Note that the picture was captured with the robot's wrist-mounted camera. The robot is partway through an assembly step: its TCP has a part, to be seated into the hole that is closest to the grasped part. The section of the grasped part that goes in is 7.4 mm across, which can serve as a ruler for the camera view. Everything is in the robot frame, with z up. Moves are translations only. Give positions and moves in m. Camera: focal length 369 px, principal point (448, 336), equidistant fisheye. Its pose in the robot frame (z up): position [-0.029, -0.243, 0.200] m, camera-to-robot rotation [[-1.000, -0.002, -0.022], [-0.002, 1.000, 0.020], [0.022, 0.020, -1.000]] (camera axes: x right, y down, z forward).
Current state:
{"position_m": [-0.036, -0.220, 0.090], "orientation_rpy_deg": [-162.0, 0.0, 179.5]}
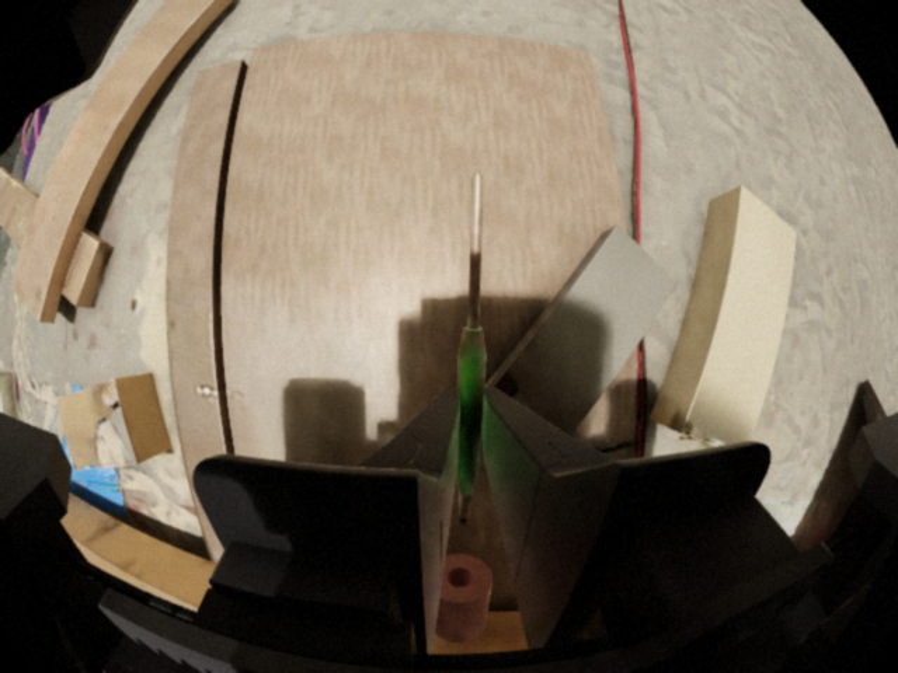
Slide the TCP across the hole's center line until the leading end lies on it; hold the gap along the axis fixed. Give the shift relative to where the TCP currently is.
[0.001, 0.001, 0.002]

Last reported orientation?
[-162.0, 0.0, 179.5]

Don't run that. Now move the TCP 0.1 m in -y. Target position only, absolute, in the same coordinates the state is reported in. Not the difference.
[-0.036, -0.320, 0.090]
